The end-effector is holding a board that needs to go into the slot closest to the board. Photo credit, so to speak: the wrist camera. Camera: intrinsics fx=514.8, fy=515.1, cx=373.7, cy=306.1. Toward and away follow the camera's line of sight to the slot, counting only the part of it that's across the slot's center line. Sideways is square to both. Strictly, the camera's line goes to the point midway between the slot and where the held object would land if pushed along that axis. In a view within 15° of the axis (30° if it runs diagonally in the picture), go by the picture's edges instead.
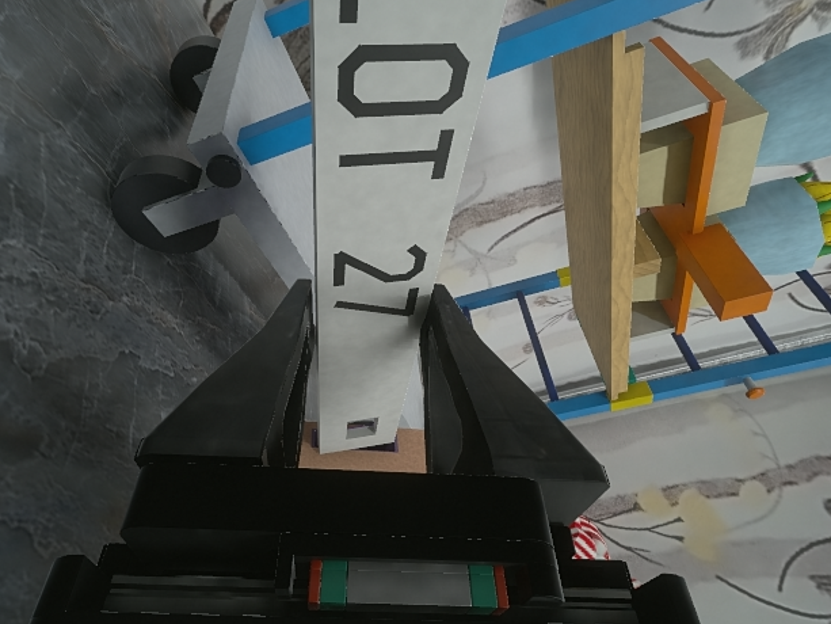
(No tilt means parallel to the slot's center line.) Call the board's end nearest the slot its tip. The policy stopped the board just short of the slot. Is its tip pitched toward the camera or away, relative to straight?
Its tip is pitched away from the camera.
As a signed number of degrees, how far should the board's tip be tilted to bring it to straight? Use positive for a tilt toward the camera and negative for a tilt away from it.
+7°
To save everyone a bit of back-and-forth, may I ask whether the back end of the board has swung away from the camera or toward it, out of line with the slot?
Toward
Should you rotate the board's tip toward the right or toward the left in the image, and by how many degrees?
Toward the left, 8°
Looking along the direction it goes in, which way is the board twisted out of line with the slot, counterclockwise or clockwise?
It's twisted 9° counterclockwise out of line.
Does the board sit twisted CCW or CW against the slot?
It sits twisted 9° CCW.
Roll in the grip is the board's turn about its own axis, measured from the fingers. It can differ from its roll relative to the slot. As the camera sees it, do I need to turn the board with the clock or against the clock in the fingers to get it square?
with
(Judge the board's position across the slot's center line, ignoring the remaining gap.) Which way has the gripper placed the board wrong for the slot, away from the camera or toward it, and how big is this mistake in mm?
Toward the camera, 3 mm.
